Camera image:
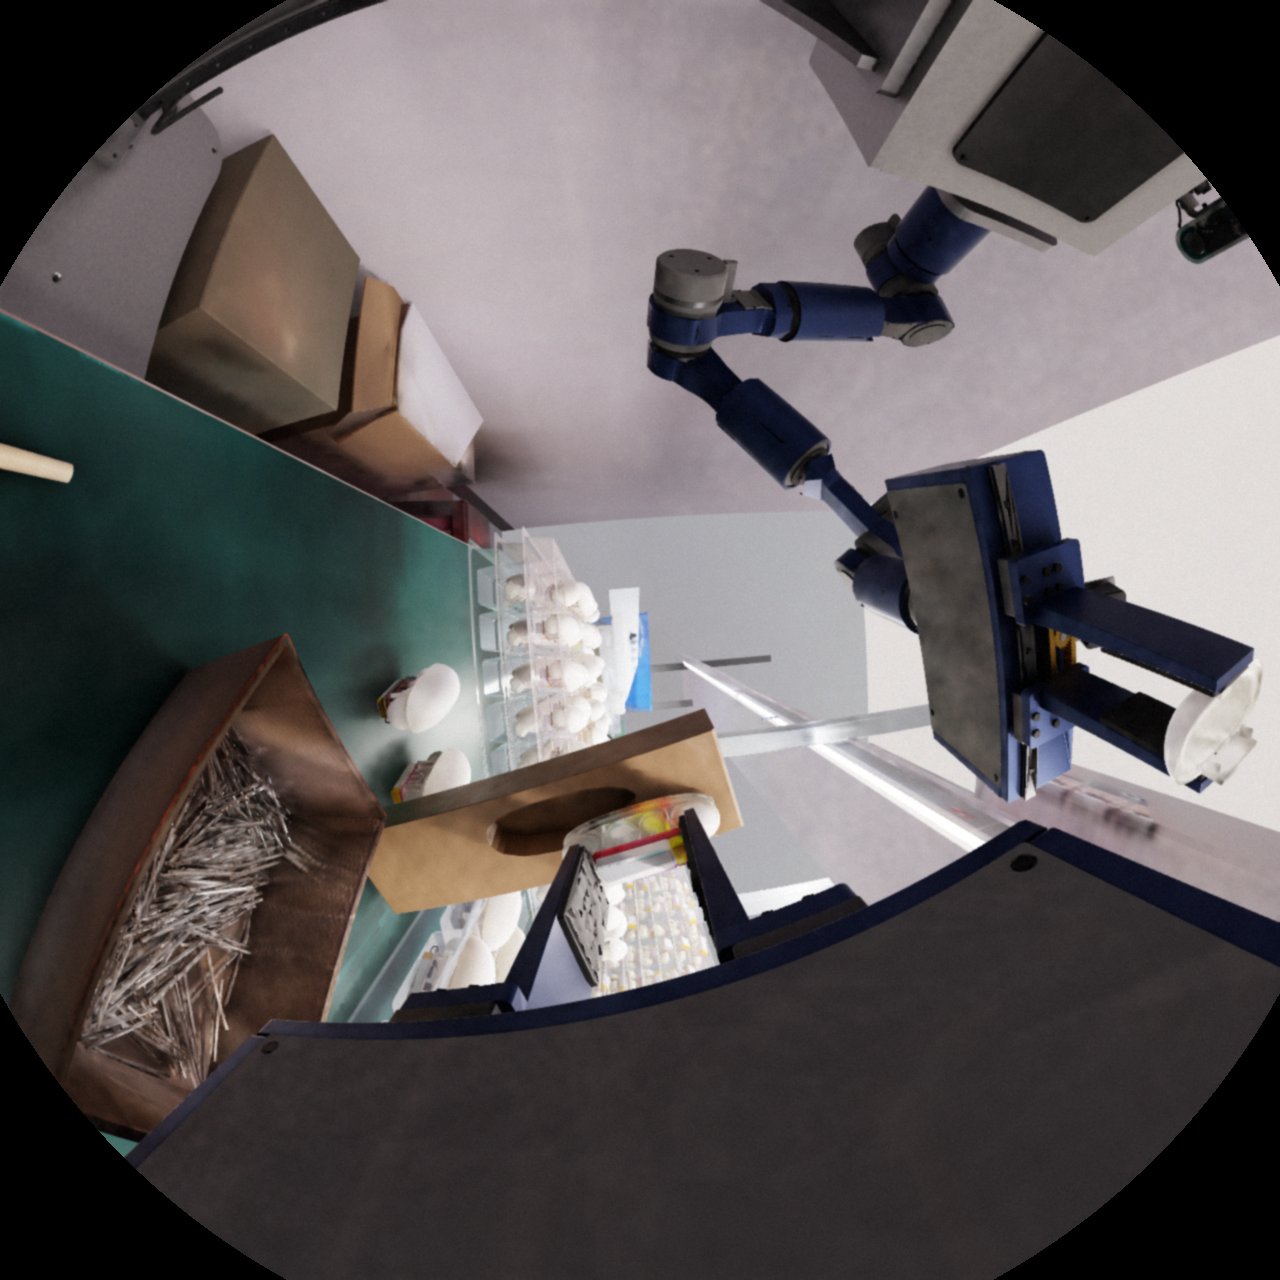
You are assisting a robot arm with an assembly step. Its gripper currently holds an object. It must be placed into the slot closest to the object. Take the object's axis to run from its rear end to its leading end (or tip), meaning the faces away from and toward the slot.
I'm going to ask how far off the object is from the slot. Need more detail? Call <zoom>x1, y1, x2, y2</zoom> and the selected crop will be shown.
<zoom>460, 660, 910, 1110</zoom>
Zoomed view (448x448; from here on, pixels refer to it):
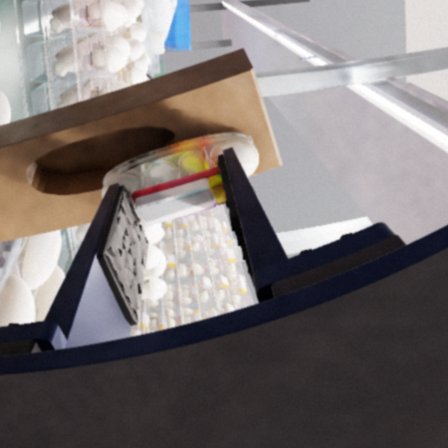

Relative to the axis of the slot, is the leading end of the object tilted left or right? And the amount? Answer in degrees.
0°

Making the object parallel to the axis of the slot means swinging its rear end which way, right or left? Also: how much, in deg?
0°

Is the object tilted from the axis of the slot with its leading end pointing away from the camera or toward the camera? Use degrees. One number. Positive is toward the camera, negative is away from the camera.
1
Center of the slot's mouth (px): [100, 162]
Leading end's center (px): [178, 166]
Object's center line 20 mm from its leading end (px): [182, 200]
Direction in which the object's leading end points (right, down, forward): [-0.07, -0.26, 0.96]
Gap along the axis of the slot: 3.1 mm
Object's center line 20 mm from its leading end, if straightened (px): [181, 199]
